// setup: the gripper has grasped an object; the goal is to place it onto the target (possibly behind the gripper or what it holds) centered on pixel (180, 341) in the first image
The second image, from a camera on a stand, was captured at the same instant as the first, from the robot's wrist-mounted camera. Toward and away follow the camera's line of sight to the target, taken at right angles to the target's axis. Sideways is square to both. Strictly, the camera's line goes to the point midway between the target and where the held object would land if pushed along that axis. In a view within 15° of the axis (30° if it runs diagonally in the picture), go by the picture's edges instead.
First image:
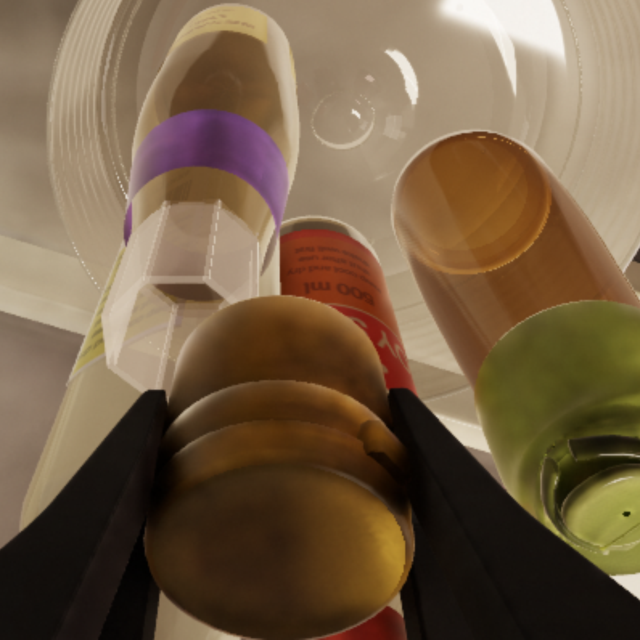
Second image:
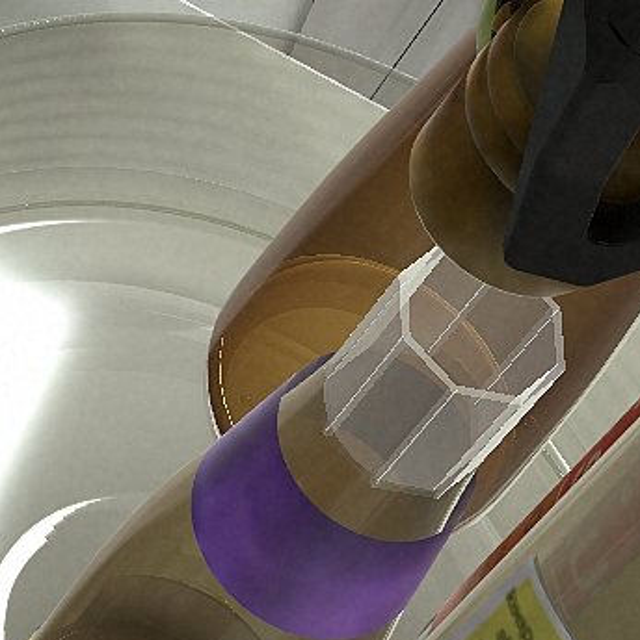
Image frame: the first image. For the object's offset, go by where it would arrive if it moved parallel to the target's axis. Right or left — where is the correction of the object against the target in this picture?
Left
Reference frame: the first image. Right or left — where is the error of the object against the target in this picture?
Right
